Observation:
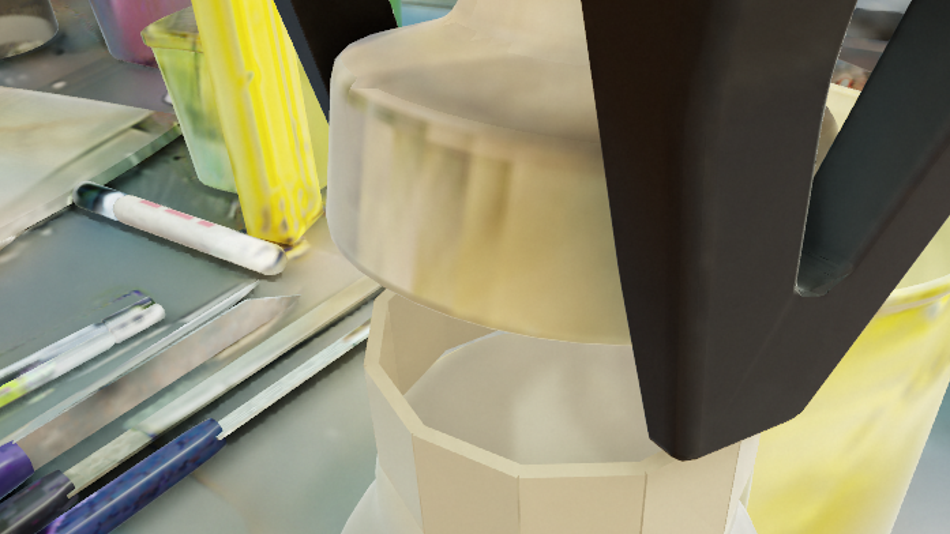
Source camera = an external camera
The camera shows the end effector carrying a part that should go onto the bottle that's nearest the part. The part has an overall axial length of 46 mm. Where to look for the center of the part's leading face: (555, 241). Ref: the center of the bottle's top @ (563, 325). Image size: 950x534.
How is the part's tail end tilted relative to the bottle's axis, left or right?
Right
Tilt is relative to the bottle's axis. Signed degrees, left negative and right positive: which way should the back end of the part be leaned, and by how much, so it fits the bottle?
-5°
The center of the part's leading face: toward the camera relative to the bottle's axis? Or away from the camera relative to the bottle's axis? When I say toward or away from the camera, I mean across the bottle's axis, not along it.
Away
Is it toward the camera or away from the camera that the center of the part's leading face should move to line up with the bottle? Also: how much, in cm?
0.47 cm toward
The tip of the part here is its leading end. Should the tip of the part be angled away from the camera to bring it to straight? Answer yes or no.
yes
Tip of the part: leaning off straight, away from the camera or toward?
Toward
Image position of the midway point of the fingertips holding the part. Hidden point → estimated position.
(547, 308)
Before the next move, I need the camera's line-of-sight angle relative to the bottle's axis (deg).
51
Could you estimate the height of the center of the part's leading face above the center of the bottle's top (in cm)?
0.66
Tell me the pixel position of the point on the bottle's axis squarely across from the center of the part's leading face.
(564, 269)
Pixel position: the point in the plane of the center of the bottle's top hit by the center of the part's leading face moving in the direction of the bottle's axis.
(554, 295)
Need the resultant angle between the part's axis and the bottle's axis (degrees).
11
